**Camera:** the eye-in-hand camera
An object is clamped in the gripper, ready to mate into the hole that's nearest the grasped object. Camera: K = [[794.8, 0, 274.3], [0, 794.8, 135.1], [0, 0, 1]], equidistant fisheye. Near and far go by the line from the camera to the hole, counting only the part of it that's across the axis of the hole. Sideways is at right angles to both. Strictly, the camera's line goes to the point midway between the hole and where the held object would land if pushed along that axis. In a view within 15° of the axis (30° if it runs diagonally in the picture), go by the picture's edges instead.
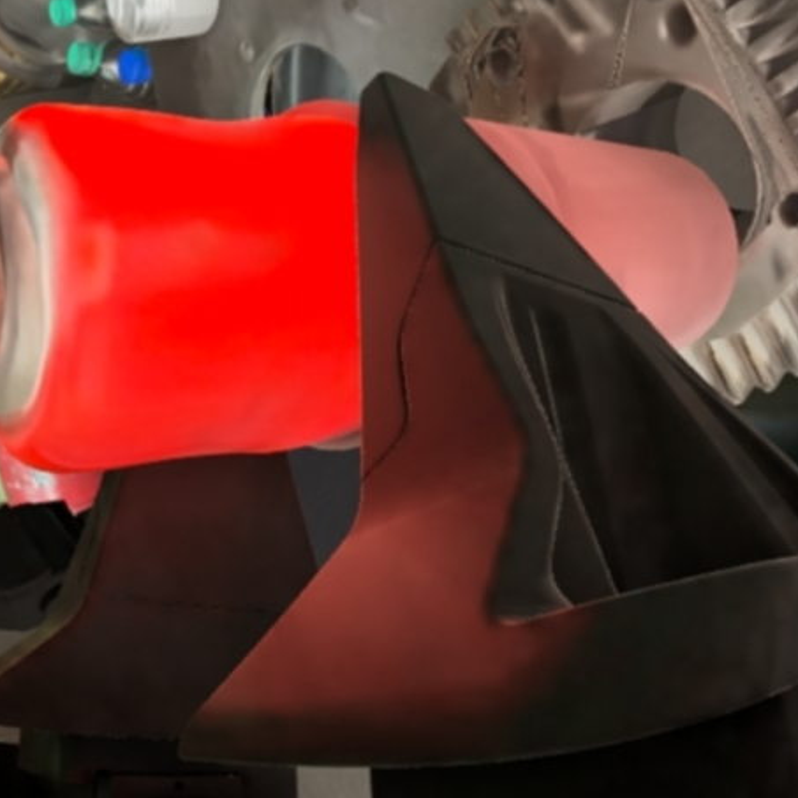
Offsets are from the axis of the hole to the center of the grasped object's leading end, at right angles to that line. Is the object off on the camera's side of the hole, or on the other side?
the other side
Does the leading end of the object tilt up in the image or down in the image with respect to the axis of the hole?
Down
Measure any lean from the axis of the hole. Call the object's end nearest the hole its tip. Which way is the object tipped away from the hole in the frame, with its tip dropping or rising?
dropping
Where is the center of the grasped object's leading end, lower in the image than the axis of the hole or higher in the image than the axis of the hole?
Lower
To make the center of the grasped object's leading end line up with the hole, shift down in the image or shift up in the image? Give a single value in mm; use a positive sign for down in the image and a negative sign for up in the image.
-11.2
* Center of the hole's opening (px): (657, 186)
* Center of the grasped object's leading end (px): (642, 254)
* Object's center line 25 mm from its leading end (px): (587, 259)
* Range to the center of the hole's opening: 18.6 cm
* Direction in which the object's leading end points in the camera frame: [0.80, 0.08, 0.60]
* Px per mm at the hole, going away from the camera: 3.9
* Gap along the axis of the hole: 8.0 mm
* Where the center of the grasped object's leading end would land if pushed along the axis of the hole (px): (656, 244)
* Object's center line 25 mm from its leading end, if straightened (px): (590, 290)
